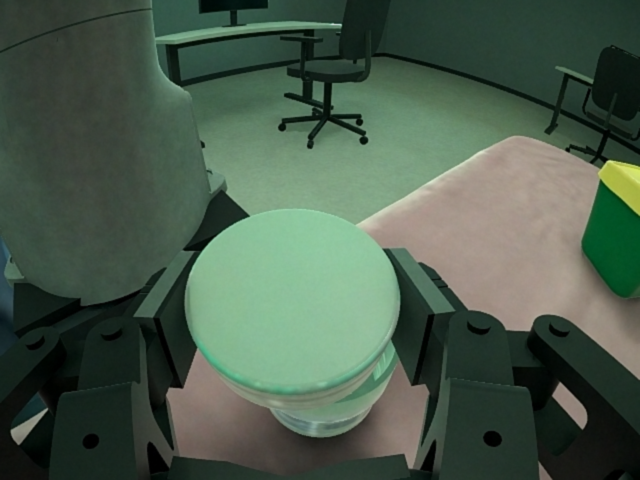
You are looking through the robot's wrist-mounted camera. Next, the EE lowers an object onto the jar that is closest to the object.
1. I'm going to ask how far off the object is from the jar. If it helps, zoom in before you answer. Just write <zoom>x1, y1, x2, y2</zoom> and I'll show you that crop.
<zoom>140, 100, 520, 480</zoom>
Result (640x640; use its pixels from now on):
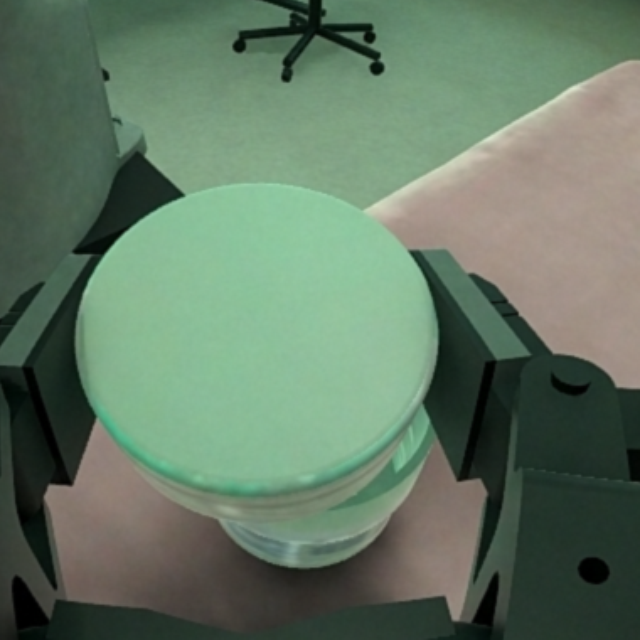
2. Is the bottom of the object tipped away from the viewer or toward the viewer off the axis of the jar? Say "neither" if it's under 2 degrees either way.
away
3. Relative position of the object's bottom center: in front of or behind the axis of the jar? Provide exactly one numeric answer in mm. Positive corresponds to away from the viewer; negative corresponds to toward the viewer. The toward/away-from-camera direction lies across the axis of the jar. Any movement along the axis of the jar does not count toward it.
-1.8
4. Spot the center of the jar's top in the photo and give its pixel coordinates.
[309, 387]
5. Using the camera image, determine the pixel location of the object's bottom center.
[258, 370]
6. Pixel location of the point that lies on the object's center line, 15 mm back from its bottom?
[255, 326]
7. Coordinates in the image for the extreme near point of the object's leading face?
[252, 524]
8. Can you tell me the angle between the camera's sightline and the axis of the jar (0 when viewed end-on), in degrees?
35
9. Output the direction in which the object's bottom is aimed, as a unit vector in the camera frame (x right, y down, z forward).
[-0.04, 0.66, 0.75]
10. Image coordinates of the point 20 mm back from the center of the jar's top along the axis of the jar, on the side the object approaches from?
[315, 317]
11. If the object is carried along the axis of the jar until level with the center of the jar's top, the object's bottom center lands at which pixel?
[259, 393]
